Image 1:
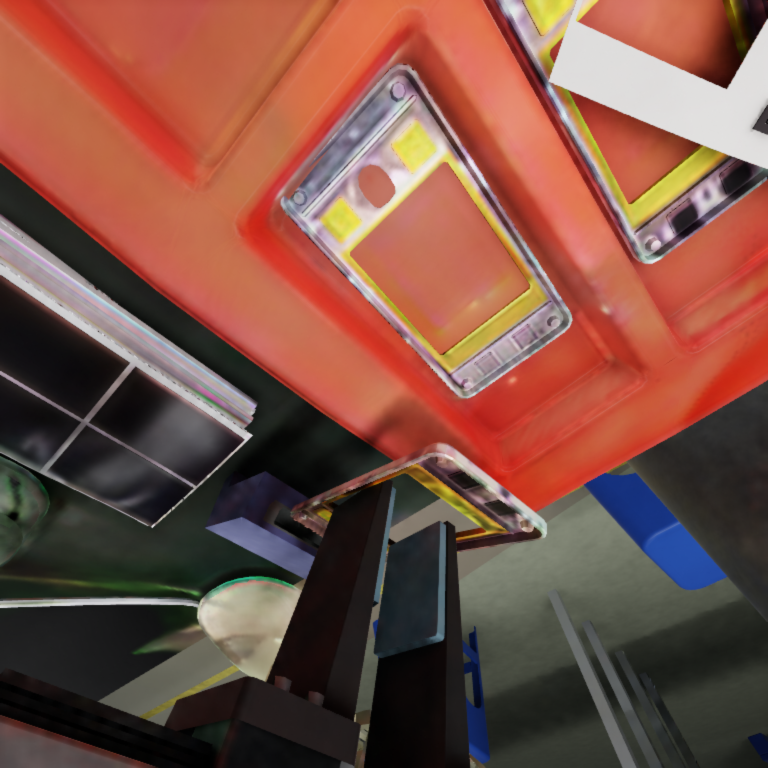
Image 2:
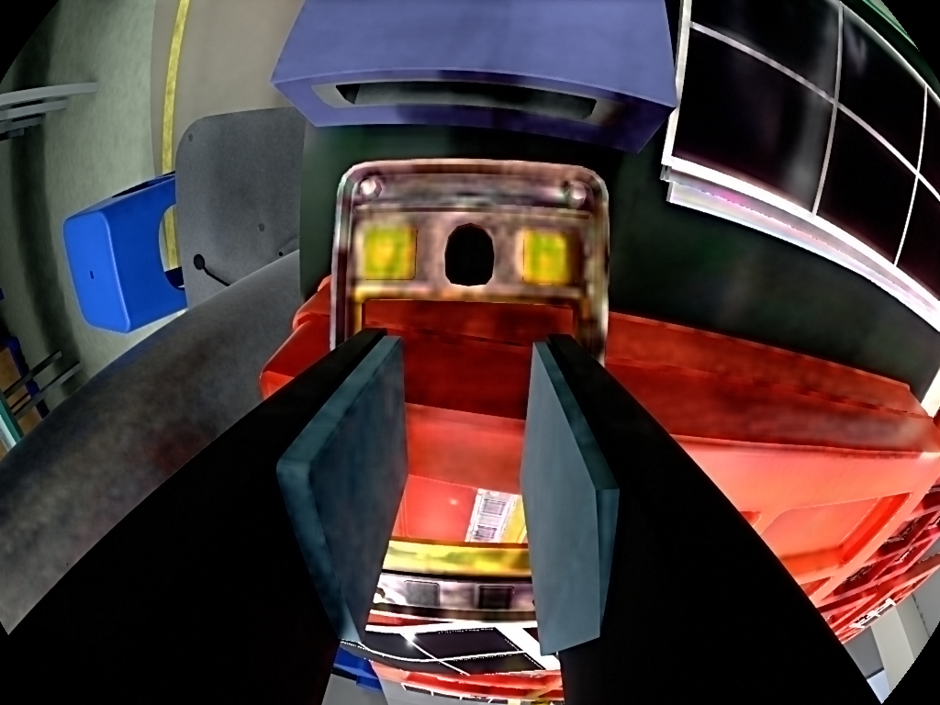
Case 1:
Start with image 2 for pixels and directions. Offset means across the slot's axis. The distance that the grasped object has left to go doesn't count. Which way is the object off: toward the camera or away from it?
Toward the camera, 3 mm.

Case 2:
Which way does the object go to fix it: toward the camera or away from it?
Away from the camera, 3 mm.

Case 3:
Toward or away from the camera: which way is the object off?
Toward the camera

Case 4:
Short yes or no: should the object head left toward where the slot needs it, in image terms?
Yes

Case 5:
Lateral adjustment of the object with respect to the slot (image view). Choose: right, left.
Left

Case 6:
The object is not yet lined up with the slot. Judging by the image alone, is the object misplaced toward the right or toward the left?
Toward the right

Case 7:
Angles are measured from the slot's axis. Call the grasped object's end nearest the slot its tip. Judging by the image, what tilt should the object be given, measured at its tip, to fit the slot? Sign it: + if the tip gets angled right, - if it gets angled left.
6.0°

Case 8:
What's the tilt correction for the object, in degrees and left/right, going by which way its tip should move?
6.0° right

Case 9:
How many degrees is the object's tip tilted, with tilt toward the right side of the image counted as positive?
-6.0°

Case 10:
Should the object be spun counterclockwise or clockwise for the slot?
Counterclockwise

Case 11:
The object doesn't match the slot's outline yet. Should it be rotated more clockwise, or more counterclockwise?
It should be rotated more counterclockwise.
